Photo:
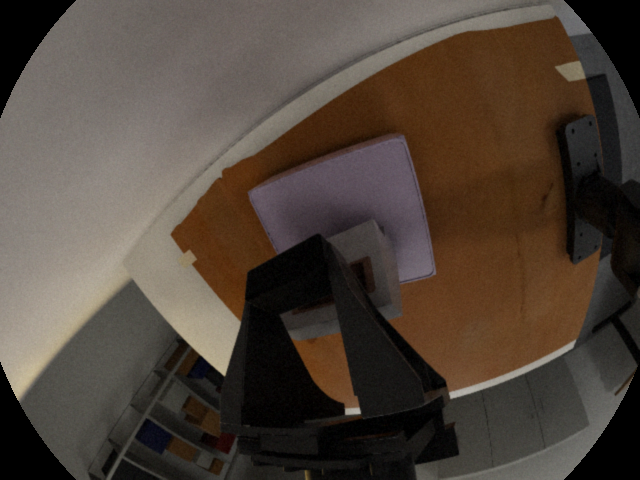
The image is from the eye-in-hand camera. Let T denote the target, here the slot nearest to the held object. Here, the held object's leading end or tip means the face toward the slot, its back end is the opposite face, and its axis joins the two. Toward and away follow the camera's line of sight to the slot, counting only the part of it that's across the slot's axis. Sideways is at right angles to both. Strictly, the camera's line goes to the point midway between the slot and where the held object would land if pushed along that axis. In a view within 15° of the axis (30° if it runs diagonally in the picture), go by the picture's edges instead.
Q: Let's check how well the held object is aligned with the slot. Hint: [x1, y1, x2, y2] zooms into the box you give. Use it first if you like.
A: [250, 230, 410, 390]
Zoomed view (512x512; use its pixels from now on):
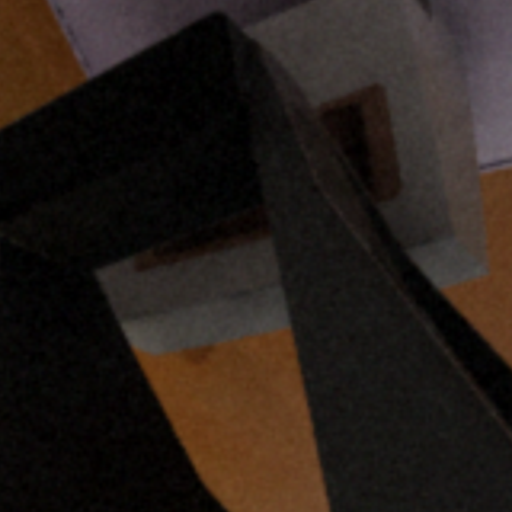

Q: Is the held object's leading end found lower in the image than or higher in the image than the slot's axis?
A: Lower

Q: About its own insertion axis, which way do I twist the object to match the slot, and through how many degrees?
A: Clockwise, through 5 degrees.

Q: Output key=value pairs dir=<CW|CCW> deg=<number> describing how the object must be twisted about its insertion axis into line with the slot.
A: dir=CW deg=5

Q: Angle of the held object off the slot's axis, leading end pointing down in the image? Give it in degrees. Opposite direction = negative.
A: -1

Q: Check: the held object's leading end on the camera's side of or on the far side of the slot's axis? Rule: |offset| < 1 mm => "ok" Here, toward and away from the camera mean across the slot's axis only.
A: Camera's side

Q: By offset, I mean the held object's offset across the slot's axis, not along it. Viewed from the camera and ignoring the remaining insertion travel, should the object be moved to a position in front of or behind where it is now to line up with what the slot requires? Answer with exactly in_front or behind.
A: behind

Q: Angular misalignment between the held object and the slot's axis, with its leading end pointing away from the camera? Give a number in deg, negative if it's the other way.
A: 0
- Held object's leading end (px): (188, 187)
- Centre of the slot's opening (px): (253, 183)
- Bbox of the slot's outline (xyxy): [152, 99, 374, 259]
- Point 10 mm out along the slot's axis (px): (228, 163)
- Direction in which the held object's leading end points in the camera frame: [0.55, 0.53, 0.65]
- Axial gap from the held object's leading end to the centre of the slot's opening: 2.59 cm
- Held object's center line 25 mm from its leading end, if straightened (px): (96, 122)
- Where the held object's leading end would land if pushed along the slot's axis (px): (262, 237)
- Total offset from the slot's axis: 1.33 cm
